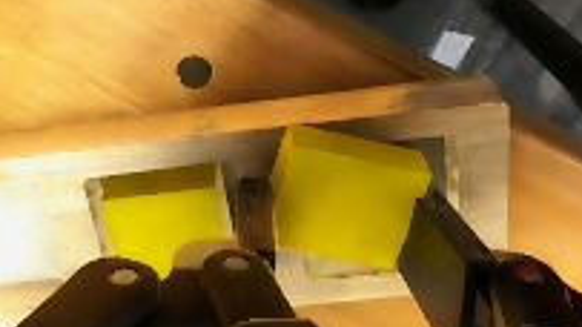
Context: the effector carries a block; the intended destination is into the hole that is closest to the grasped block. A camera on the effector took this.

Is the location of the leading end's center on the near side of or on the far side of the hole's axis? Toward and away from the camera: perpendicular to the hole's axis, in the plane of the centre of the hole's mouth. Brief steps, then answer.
Leading end at [337, 184], hole at [377, 210]
Gap along the axis ≈ 3.6 mm
Pushed straight in, it lands at [335, 175]
Its miss has a component of 43.5 px to the near side
Scale that way ≈ 3.5 px/mm
Offset = 43.5 / 3.5 = 12.4 mm
=> Near side

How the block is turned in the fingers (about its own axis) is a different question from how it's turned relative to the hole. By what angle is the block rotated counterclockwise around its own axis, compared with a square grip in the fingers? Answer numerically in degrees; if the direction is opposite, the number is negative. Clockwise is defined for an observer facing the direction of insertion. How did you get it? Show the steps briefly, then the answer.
Across its leading end, its midline runs from [271, 169] to [402, 198]
Square in the fingers, that would run from [269, 181] to [405, 186]
So it's rolled about 11° clockwise
=> -11

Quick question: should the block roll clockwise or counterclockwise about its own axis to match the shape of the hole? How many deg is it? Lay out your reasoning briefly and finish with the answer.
Across its leading end, its midline runs from [271, 169] to [402, 198]
Matched to the hole, that would run from [269, 192] to [406, 175]
So it's rolled about 22° clockwise
=> Counterclockwise, 22°

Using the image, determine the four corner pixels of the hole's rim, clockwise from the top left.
[288, 151], [457, 133], [461, 266], [304, 281]

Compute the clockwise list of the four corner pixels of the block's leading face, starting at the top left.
[286, 120], [420, 150], [385, 242], [257, 216]

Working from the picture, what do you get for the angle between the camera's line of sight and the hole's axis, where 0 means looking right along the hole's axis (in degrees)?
37°

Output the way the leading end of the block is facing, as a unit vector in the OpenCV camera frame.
[0.00, -0.34, 0.94]
